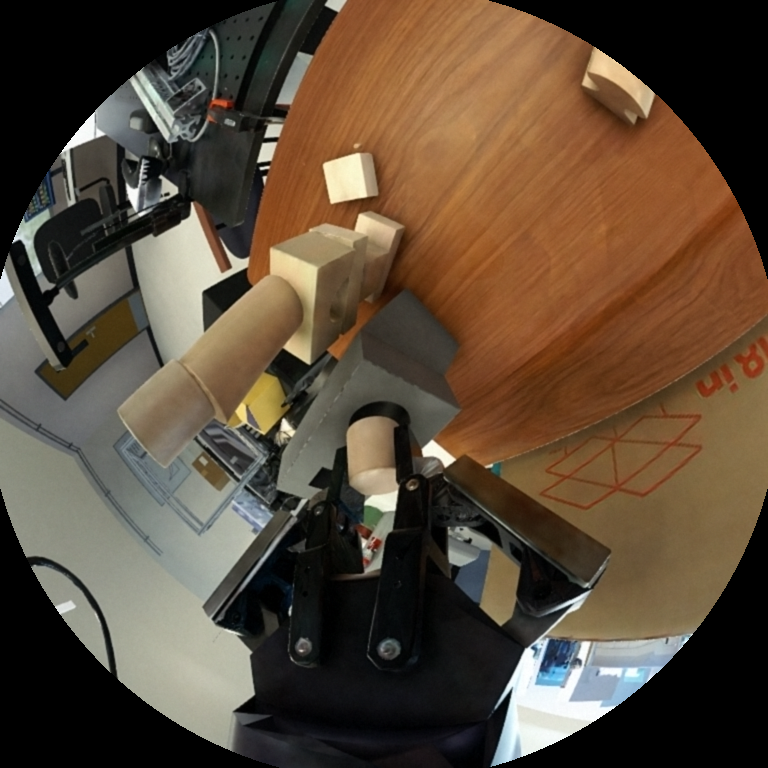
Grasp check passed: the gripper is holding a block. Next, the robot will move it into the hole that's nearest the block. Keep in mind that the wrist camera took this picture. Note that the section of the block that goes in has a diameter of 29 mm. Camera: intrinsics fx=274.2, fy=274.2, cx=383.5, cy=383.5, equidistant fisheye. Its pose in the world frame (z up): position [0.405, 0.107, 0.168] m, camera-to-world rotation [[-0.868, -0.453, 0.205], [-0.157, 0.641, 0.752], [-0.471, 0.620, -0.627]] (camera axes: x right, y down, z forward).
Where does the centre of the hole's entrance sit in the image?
(379, 425)
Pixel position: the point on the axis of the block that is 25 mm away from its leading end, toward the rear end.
(379, 474)
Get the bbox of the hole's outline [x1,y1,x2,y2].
[348, 401, 410, 446]
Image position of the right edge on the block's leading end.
(400, 429)
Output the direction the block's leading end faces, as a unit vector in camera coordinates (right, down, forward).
[-0.13, -0.68, 0.72]
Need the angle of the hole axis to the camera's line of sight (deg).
44°
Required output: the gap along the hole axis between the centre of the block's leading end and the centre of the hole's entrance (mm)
2.7 mm
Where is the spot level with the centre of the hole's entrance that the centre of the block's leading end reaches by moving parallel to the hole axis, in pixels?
(373, 429)
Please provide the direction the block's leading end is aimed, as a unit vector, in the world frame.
[0.57, 0.13, -0.81]
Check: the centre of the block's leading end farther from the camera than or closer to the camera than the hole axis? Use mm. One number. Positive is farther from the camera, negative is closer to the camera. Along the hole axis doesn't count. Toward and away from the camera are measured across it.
2.3
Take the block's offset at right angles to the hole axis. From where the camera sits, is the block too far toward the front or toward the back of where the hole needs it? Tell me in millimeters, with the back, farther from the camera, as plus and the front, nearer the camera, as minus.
+2.3 mm
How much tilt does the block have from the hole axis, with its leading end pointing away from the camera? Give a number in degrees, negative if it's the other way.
-8
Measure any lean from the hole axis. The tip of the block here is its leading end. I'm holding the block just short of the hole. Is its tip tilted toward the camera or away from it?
Toward the camera.
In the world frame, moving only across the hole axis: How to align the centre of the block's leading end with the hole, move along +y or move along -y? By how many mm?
-y, 2.9 mm
